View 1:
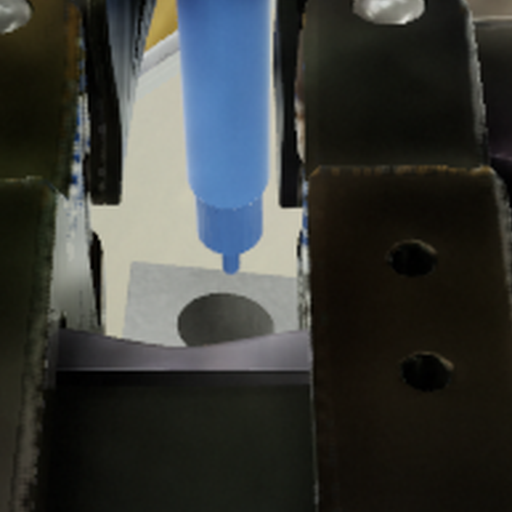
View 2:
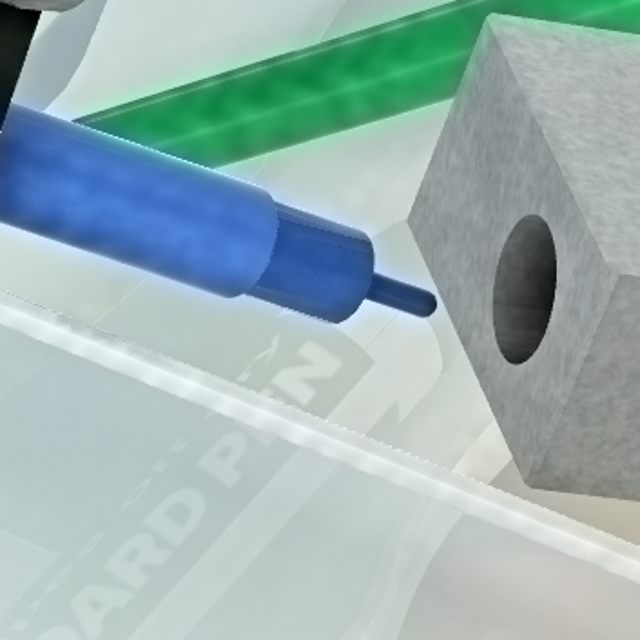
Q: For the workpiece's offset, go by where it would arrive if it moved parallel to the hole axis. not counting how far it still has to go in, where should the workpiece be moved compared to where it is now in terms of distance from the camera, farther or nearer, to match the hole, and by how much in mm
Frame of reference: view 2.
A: nearer, 1.4 mm
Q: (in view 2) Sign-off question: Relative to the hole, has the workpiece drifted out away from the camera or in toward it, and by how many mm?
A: Out away from the camera, 1.4 mm
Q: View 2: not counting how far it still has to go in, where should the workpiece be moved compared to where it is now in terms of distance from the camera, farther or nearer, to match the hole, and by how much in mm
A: nearer, 1.4 mm
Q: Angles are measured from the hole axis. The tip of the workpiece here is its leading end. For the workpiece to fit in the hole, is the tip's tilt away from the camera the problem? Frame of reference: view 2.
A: Yes
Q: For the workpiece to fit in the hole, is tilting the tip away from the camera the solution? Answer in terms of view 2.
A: No
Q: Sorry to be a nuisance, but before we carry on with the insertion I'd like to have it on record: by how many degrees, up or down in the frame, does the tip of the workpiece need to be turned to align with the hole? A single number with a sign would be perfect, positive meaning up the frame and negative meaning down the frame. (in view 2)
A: +9°
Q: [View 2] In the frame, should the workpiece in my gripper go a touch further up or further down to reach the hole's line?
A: up
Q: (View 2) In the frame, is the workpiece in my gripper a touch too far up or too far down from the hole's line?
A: down
